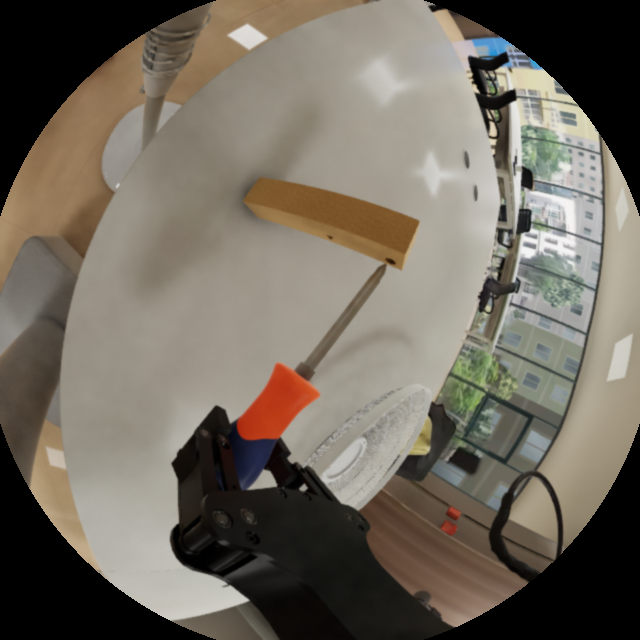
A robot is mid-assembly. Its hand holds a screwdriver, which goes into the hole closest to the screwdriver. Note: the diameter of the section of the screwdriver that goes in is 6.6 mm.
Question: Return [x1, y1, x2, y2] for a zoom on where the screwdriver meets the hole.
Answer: [330, 230, 430, 330]
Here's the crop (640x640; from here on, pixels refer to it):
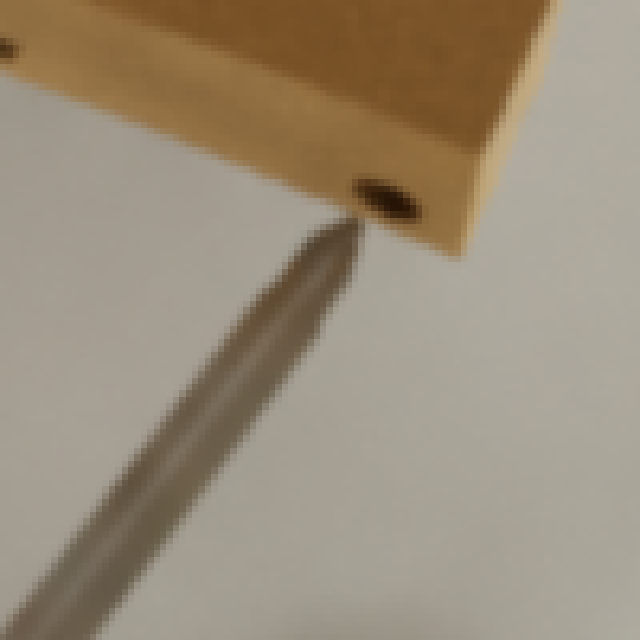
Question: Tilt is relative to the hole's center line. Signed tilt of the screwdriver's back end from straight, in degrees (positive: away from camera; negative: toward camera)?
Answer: -11°
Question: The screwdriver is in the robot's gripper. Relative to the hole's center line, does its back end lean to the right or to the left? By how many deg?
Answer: 9° left
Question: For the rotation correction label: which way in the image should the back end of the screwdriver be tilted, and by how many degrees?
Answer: Right, 9°
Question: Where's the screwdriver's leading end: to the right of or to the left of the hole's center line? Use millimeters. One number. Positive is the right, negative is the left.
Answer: -2
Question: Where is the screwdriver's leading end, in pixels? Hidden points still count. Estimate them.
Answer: (357, 221)
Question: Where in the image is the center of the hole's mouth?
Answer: (386, 200)
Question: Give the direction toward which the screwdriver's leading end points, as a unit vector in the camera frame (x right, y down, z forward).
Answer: [0.61, -0.77, 0.18]
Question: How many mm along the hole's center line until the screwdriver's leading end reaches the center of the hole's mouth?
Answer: 4 mm
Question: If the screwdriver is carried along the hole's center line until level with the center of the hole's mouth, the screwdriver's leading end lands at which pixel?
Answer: (374, 185)
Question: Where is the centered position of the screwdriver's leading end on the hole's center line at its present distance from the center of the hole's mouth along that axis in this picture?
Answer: (369, 235)
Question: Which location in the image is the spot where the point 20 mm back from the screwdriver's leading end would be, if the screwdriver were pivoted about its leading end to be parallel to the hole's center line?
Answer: (268, 403)
